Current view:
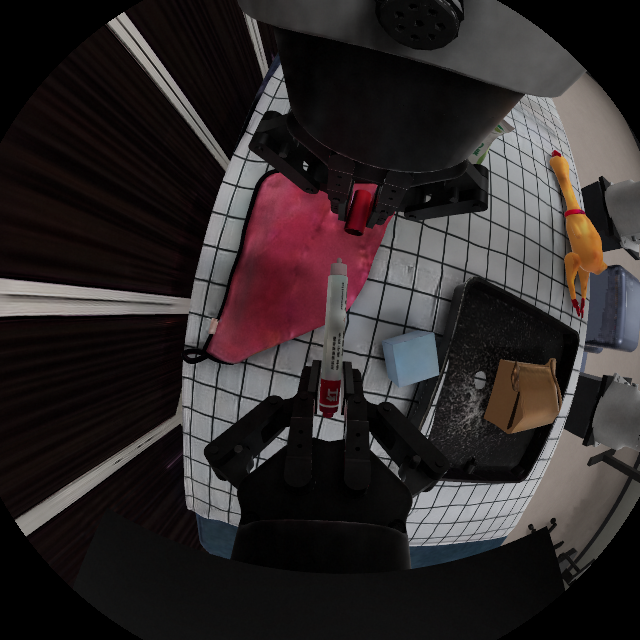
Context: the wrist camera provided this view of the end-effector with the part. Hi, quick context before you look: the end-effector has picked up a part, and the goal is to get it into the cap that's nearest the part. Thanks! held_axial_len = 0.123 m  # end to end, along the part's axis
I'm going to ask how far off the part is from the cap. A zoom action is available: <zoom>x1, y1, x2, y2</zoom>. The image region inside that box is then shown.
<zoom>300, 210, 410, 320</zoom>
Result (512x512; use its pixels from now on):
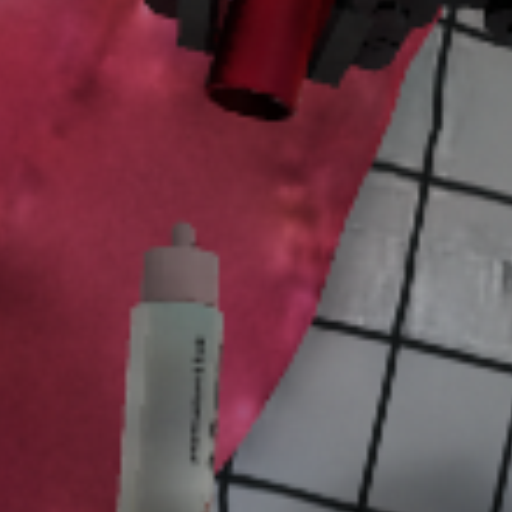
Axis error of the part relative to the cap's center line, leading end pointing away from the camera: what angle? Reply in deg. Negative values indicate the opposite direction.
5
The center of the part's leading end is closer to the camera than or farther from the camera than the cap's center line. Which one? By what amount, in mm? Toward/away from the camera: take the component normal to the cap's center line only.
Can't tell exactly from this view: somewhere between 5.0 mm closer and 6.0 mm farther. A closer look or another angle would help.
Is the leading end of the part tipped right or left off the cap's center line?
left
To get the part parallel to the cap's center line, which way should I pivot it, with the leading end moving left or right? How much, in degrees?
right, 11 degrees
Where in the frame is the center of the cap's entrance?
[249, 103]
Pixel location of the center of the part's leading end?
[183, 221]
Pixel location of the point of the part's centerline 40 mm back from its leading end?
[168, 461]
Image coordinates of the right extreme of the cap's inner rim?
[289, 114]
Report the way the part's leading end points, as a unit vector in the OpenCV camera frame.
[0.07, -1.00, 0.04]
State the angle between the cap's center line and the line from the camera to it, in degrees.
71 degrees
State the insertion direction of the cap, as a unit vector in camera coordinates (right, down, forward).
[0.25, -0.97, -0.05]
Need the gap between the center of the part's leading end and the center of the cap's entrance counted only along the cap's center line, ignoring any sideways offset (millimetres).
23.0 mm
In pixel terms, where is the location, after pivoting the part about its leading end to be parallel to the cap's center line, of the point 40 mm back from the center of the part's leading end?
[122, 454]
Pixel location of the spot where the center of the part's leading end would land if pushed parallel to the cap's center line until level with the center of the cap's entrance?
[216, 95]
